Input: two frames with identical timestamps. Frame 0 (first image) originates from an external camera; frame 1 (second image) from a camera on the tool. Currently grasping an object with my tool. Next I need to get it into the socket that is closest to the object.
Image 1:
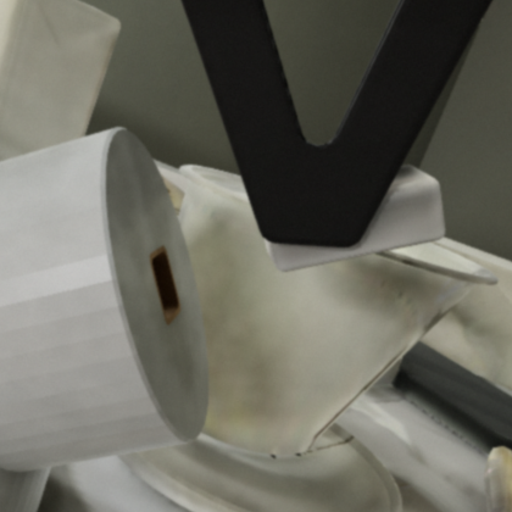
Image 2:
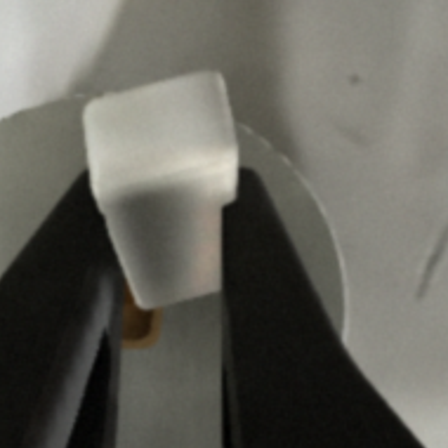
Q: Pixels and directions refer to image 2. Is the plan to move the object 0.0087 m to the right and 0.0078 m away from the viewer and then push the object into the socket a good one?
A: Not yet. That move goes the wrong way. Turn the object 12.7 degrees clockwise, as seen from its back end. Move the object 0.0087 m to the left and 0.0078 m away from the viewer. Then push it straight in.

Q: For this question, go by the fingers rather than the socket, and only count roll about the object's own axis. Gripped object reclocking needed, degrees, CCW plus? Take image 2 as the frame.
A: -11.1°

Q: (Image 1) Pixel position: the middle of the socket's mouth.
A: (165, 283)

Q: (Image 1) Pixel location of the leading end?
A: (262, 238)

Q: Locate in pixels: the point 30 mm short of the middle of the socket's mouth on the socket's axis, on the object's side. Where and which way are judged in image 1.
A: (325, 246)

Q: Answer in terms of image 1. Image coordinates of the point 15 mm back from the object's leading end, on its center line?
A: (354, 216)

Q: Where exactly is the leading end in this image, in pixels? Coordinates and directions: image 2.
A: (175, 264)

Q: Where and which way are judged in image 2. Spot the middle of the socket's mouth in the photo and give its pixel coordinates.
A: (101, 294)

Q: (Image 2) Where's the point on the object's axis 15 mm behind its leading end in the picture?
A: (163, 193)

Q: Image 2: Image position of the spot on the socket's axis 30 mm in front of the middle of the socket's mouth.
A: (65, 172)

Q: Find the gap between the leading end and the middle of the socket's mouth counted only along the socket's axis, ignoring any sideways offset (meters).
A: 0.0203

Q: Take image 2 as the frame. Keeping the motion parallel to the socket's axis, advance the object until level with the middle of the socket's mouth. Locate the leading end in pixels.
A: (185, 337)

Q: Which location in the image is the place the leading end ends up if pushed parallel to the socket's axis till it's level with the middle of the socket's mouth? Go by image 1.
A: (146, 266)
